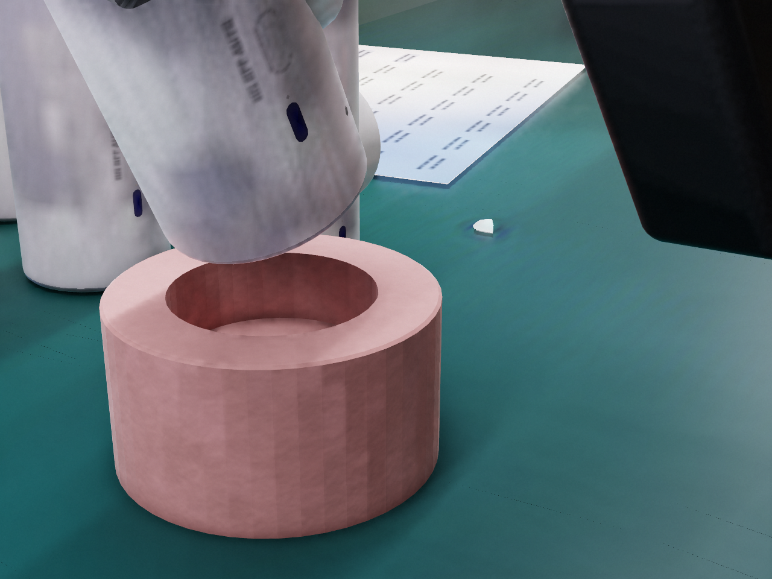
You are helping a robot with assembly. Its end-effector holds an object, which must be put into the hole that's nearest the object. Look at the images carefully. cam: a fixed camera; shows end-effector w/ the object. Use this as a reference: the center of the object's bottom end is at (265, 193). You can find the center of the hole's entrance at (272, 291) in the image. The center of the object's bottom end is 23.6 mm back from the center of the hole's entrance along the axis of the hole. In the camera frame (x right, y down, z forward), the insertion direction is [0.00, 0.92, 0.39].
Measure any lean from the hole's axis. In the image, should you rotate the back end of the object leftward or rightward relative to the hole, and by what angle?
Rightward, 17.1°
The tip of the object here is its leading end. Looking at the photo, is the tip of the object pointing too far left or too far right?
It's pointing too far right.
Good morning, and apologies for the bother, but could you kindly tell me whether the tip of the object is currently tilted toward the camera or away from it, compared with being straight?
Away
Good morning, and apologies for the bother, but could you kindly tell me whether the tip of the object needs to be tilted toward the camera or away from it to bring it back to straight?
Toward
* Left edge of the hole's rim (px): (165, 295)
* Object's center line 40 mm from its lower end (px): (200, 41)
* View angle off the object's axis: 55.5 degrees
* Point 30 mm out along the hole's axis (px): (267, 165)
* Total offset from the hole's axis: 0.0008 m
